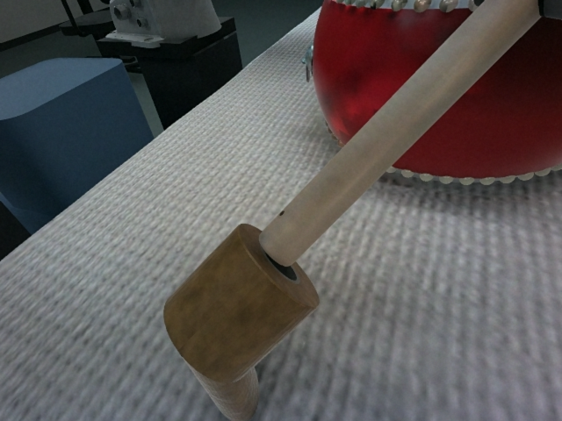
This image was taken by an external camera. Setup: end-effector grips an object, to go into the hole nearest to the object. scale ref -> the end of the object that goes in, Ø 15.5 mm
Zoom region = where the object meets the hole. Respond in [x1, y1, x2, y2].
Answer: [210, 130, 380, 300]
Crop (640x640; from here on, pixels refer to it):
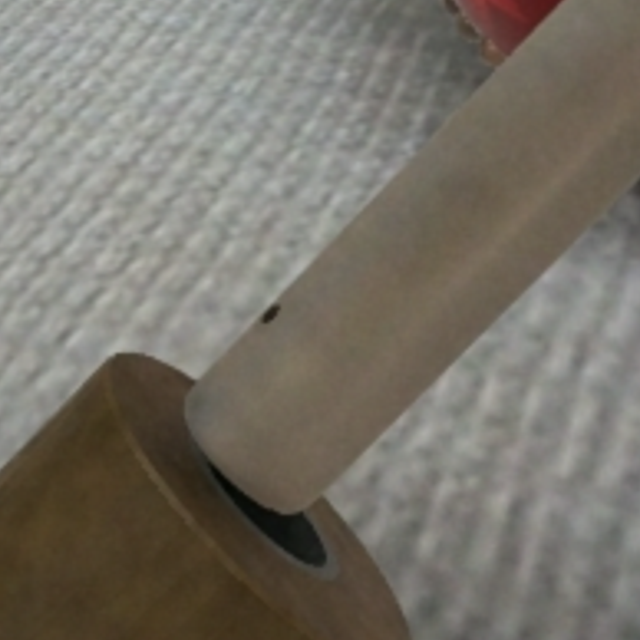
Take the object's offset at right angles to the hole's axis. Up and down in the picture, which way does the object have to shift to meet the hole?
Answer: Down
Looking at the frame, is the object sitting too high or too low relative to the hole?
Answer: Too high
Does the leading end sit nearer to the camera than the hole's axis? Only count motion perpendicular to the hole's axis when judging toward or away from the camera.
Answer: Yes
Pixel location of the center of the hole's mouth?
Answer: (264, 499)
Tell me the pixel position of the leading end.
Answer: (233, 463)
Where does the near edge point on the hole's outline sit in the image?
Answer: (248, 518)
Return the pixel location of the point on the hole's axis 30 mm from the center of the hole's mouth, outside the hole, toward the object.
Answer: (483, 284)
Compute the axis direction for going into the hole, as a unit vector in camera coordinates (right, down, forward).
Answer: [-0.69, 0.70, 0.15]
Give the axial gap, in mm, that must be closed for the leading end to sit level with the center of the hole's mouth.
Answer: 2.2 mm
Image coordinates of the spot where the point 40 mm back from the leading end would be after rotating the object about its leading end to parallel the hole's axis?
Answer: (546, 152)
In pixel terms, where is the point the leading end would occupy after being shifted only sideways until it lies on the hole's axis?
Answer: (279, 484)
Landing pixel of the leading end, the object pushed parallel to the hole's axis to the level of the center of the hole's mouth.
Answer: (217, 479)
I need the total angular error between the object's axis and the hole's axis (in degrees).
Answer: 1 degree
